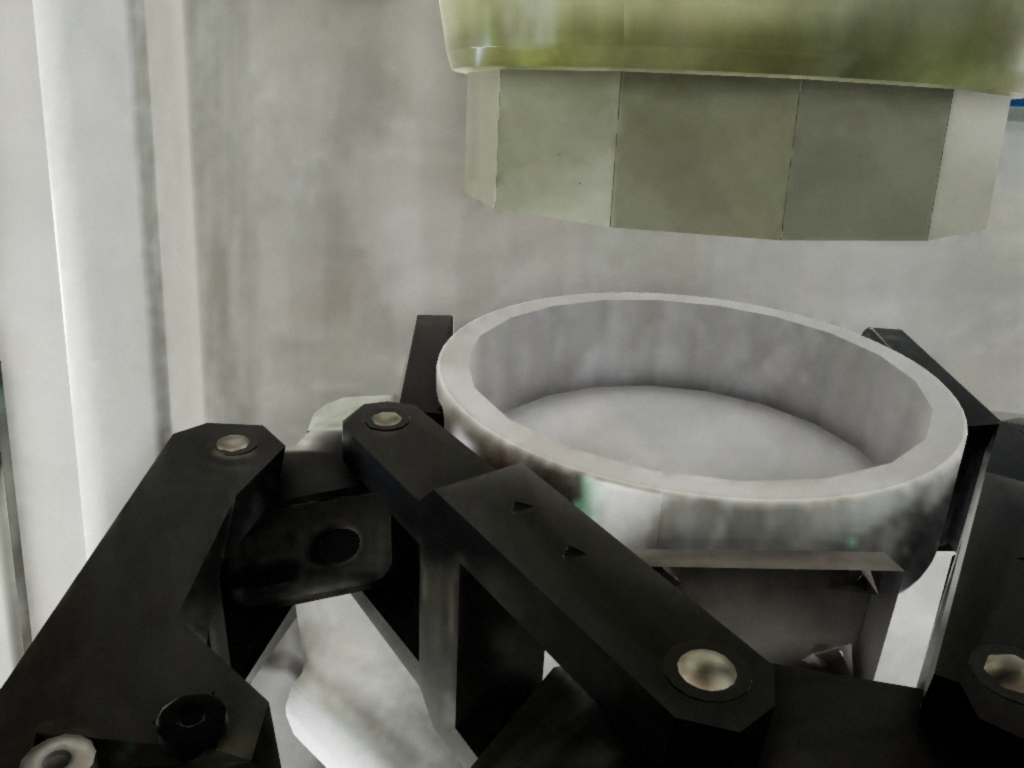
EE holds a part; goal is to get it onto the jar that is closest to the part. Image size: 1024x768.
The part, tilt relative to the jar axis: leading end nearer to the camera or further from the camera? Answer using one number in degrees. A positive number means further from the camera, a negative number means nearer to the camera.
-5.1
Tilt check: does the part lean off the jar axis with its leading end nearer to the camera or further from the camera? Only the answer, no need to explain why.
nearer
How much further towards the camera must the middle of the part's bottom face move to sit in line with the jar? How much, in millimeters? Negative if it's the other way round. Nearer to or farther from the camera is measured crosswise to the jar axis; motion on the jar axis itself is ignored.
0
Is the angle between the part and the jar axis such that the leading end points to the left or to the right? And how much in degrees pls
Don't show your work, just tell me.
1.3° right
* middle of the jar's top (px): (710, 205)
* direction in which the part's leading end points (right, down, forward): [0.05, -0.92, -0.39]
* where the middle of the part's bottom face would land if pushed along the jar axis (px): (710, 205)
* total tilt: 5.2°
